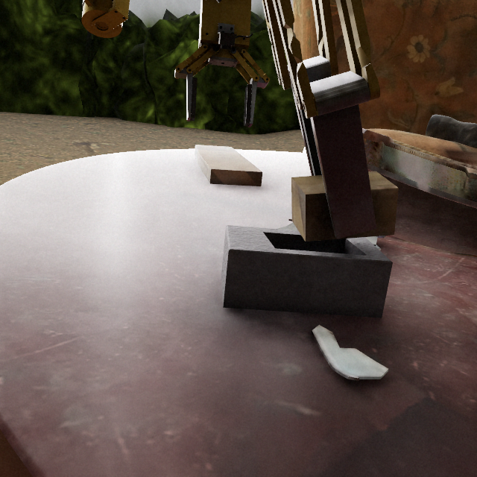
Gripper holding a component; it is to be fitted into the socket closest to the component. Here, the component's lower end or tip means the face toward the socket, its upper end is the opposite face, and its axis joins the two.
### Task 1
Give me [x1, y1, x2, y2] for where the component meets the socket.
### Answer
[197, 100, 477, 380]
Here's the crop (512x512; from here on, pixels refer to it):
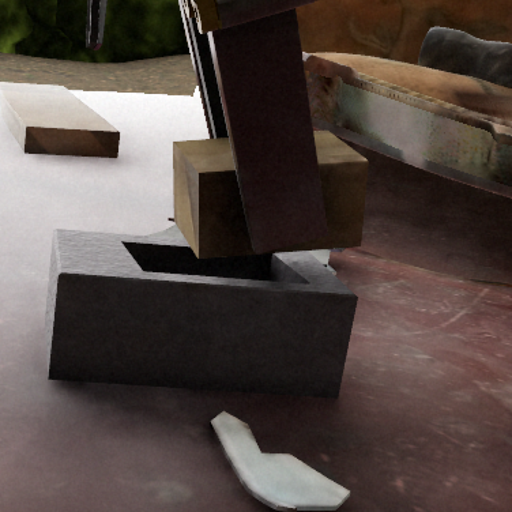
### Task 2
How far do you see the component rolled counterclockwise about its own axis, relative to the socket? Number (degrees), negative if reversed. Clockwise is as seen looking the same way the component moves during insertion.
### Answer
-1
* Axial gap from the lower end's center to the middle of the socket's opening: 8.7 mm
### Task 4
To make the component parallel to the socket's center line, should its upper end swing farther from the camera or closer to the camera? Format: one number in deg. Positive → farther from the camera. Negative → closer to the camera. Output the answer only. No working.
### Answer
12
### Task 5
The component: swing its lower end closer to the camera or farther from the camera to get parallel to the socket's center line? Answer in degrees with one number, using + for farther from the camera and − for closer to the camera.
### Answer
-12
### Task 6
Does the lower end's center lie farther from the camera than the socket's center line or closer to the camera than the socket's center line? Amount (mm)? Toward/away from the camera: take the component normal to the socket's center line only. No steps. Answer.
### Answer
Farther, 11.7 mm
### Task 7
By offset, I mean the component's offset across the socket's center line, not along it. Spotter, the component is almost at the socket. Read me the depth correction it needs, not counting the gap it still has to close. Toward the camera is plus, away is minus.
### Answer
+11.7 mm
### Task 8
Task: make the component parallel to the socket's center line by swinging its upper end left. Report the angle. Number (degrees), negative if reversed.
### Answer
-7
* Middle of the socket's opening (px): (212, 261)
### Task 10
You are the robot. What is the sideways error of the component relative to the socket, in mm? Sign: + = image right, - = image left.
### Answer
+14.4 mm
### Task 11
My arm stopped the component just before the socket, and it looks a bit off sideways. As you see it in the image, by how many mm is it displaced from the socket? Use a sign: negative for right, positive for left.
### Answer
-14.4 mm
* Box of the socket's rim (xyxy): [120, 241, 312, 284]
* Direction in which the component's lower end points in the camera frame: [0.06, 0.90, 0.44]
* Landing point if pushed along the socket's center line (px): (258, 259)
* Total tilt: 13°
